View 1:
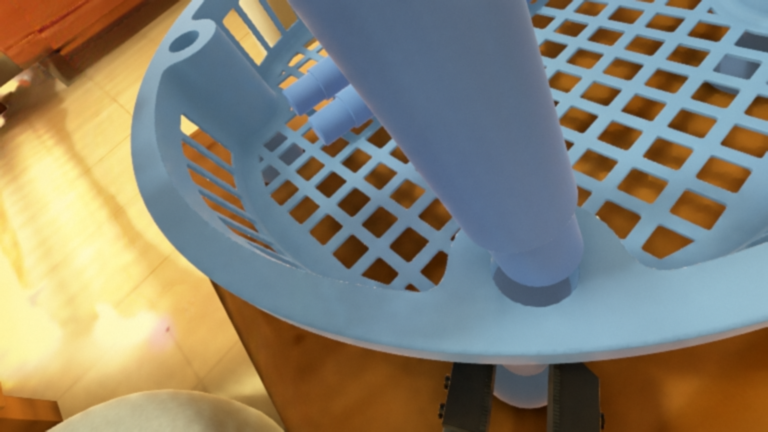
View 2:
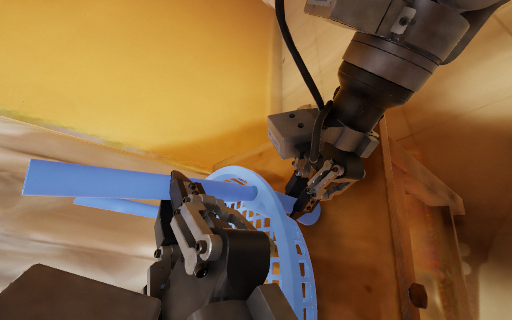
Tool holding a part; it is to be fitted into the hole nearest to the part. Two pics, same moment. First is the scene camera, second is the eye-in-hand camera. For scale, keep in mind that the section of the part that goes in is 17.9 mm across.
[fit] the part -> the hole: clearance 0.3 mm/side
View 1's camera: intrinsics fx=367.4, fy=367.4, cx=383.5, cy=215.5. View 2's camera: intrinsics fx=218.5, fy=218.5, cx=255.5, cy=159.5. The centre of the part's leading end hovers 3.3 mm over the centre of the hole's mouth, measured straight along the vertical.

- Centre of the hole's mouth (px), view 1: [533, 266]
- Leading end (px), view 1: [538, 250]
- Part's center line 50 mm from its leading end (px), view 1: [450, 76]
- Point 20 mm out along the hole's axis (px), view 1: [539, 221]
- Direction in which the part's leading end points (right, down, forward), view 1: [0.52, 0.51, 0.69]
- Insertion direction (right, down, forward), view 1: [0.27, 0.52, 0.81]
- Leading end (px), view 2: [249, 193]
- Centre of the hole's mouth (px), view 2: [252, 193]
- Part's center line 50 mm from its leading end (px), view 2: [214, 190]
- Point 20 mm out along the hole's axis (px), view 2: [238, 188]
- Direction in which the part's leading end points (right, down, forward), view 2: [0.67, 0.16, 0.72]
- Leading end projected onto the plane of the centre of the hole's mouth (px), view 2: [251, 194]
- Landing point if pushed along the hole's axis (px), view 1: [537, 256]
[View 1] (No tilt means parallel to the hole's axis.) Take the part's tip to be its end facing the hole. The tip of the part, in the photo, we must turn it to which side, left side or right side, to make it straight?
left
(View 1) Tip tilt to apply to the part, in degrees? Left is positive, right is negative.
+15.5°
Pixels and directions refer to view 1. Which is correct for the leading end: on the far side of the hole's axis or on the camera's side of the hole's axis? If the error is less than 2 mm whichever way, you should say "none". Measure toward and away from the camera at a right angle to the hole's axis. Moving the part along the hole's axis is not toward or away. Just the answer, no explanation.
Far side
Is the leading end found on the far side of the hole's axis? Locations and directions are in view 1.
Yes
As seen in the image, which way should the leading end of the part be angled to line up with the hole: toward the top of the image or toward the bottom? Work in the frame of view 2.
bottom
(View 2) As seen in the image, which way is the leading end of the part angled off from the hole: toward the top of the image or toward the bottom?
top
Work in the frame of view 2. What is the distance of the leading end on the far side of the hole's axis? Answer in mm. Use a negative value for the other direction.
2
